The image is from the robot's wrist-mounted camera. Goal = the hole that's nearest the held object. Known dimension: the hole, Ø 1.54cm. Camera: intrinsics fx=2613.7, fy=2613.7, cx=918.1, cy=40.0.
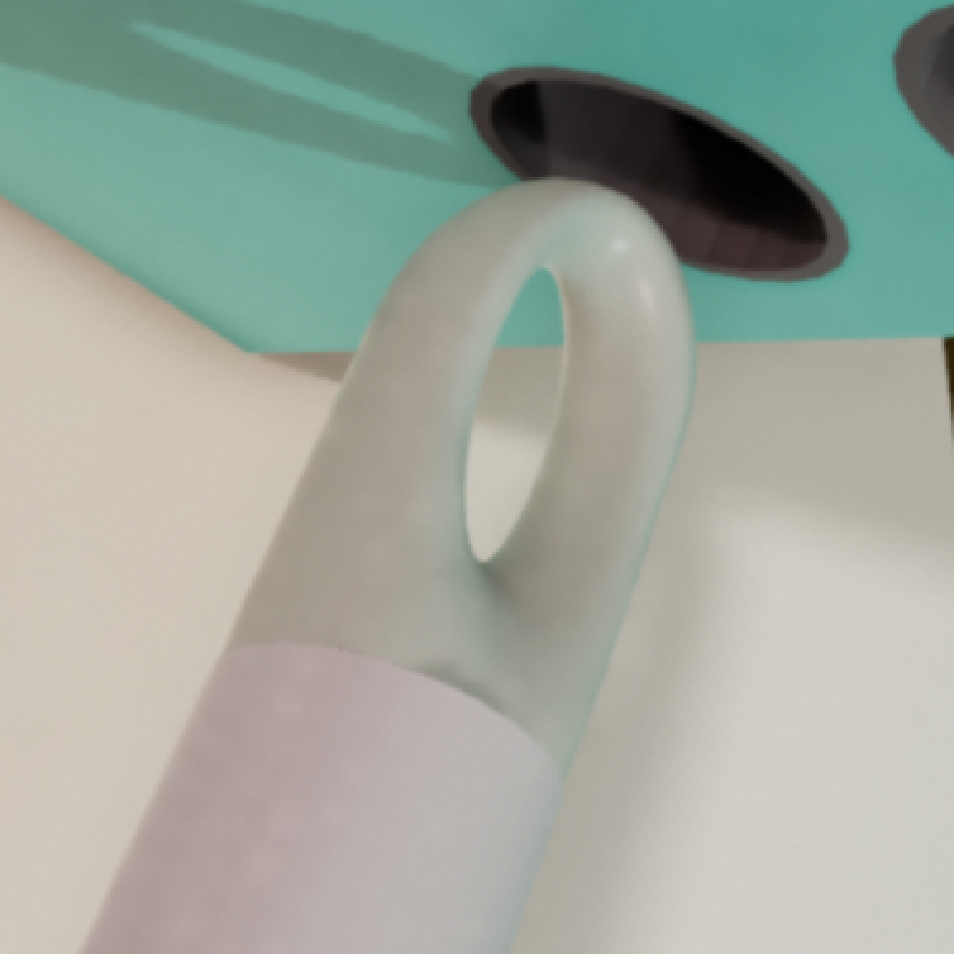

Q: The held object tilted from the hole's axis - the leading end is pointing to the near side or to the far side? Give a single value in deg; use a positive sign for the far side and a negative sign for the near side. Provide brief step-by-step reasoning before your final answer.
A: If it were straight, the held object would be seen about 69° from end-on
It's seen about 57° from end-on
Its back end leans 69 - 57 = 12° to the near side, so its leading end points to the far side
So: 12
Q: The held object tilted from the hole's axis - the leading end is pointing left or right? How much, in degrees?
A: left, 2 degrees
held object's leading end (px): [599, 206]
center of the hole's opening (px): [657, 179]
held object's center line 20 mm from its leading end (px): [432, 624]
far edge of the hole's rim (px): [630, 237]
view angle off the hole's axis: 68 degrees
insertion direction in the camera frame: [0.34, -0.83, 0.45]
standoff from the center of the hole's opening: 2.0 mm
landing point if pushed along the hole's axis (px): [617, 166]
